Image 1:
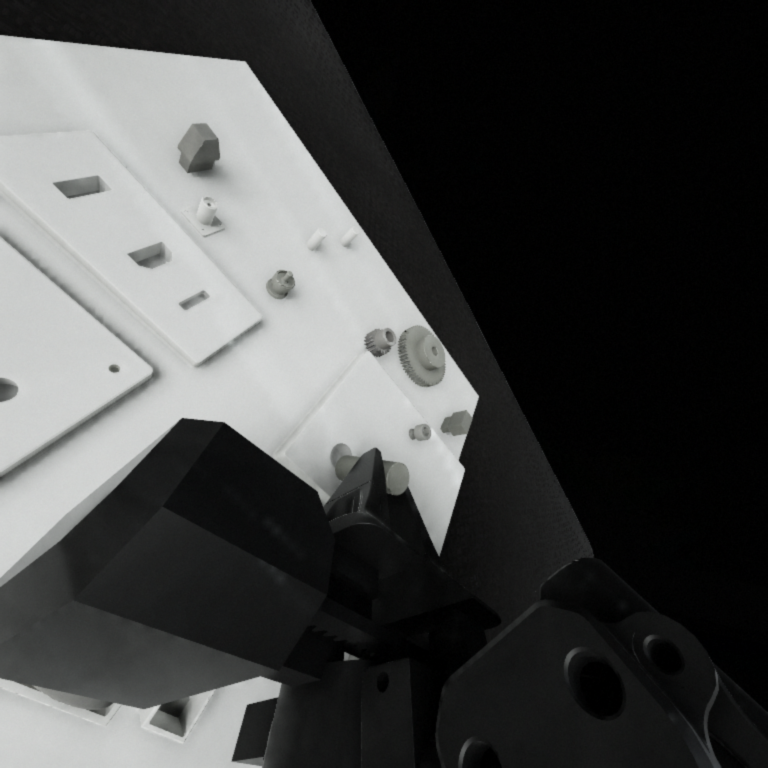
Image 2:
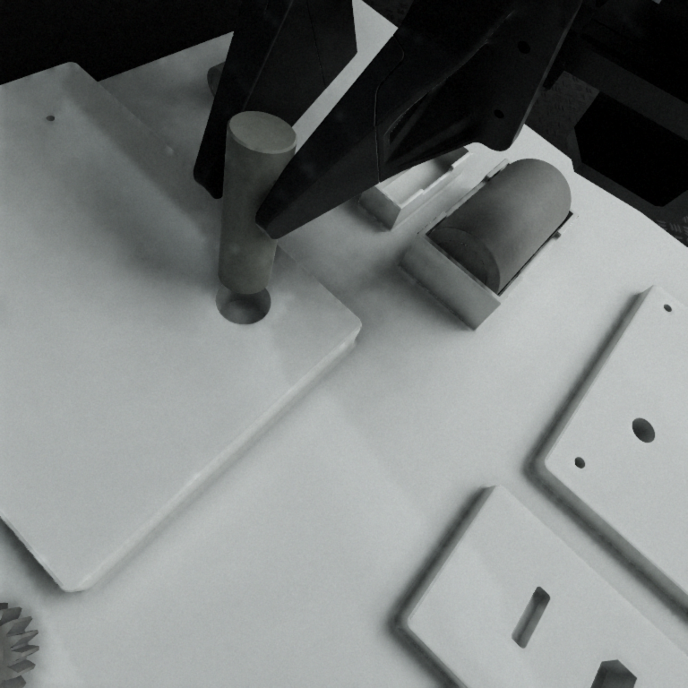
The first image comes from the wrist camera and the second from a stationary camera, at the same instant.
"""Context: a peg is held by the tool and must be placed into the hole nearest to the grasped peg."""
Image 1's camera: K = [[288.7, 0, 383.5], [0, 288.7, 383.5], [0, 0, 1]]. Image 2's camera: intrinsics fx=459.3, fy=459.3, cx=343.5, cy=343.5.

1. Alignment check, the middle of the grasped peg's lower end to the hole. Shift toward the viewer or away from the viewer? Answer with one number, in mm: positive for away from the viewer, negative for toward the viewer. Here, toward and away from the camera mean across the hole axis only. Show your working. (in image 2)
Image 2: leading end at (244, 275), hole at (243, 300)
Image 1: leading end at (345, 468), hole at (341, 456)
Let g be the gap along the axis, d the offset away from image 2's camera, and s the offset to the right in image 2
s ≈ -0.2 mm
In image 2 it looks 7.9 mm out along the axis: 0.52 g + 0.86 d = 7.9
In image 1 it looks 7.5 mm across the axis (down is positive): 1.0 d - 0.01 s = 7.5
Solving: g = 2.8 mm, d = 7.5 mm
Final answer: -7.5
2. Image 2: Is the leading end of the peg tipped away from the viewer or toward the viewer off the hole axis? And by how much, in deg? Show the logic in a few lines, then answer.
If it were straight, the peg would be seen about 34° from end-on
It's seen about 43° from end-on
Its tail end leans 43 - 34 = 9° away from the viewer, so its leading end points toward the viewer
Final answer: Toward, 9°
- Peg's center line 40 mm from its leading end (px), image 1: (386, 476)
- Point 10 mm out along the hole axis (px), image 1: (350, 455)
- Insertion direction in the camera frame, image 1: [-0.67, 0.25, 0.70]
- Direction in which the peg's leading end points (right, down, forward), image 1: [-0.65, 0.11, 0.75]
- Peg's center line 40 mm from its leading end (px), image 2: (258, 165)
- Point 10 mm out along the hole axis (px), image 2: (244, 282)
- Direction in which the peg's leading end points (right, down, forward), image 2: [-0.26, 0.56, 0.79]
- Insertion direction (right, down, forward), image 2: [-0.22, 0.44, 0.87]
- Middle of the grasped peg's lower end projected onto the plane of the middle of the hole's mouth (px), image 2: (243, 280)
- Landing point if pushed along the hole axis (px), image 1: (343, 468)
